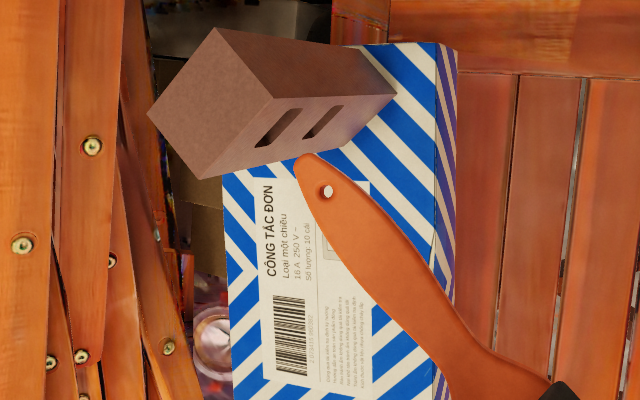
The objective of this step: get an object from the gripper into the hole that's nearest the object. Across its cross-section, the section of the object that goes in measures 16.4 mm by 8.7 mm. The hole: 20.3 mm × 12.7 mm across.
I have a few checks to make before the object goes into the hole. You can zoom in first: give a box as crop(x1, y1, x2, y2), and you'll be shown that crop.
crop(200, 70, 430, 300)
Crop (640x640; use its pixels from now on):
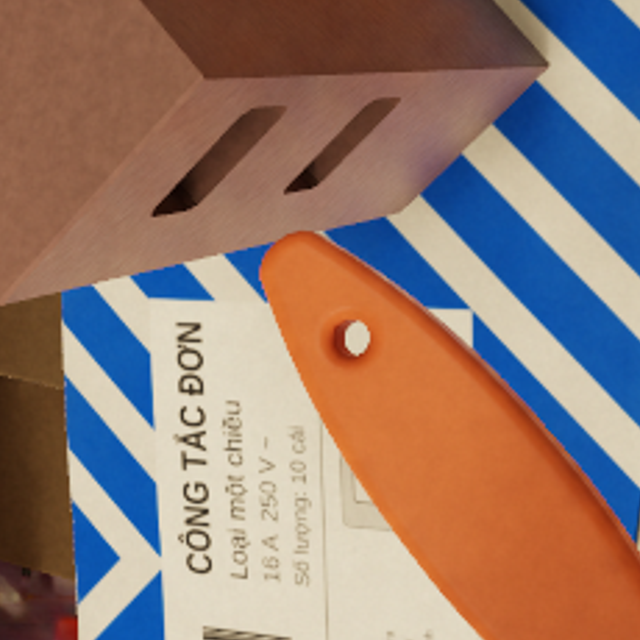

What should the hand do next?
Twist the object 15° counterclockwise, as seen from its back end. Move the object 1.6 mm farther from the camera. Then push it straight in.

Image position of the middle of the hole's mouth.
(219,161)

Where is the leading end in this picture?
(280,243)

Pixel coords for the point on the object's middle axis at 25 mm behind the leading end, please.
(405,398)

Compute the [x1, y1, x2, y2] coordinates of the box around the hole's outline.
[144, 104, 293, 218]

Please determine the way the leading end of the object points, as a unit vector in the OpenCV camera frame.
[-0.62, -0.77, 0.16]

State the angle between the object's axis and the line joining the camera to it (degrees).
77

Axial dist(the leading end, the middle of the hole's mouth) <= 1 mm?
No

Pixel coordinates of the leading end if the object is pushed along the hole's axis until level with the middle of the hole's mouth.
(213,161)

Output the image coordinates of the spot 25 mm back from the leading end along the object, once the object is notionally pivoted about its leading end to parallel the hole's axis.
(408,397)
